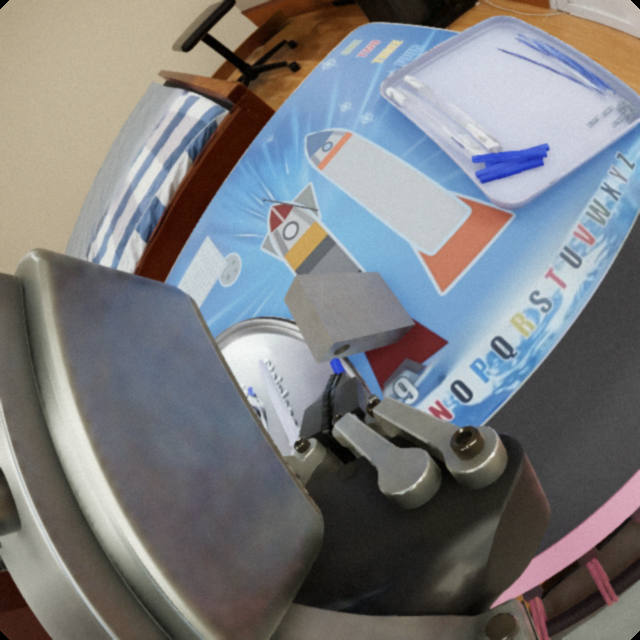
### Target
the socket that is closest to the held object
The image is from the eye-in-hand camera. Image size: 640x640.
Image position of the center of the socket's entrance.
[341, 349]
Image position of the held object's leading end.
[333, 359]
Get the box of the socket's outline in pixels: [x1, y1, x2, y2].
[333, 344, 350, 355]
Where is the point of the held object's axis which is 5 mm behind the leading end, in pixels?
[337, 367]
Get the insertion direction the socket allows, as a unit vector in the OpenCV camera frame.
[-0.44, -0.78, 0.44]
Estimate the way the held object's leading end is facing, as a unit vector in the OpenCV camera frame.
[-0.38, -0.75, 0.53]
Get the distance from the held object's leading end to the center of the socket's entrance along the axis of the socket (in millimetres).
4 mm
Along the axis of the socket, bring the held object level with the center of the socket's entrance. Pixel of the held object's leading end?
[330, 354]
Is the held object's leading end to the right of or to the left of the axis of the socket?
left
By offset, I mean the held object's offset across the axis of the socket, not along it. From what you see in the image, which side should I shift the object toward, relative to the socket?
The right
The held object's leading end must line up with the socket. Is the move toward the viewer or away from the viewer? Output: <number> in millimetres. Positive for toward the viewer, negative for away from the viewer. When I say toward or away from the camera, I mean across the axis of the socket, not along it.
-2
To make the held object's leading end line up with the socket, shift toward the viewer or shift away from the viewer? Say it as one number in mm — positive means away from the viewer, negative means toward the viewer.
+2
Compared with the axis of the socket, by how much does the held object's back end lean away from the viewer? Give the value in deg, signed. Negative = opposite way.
-6
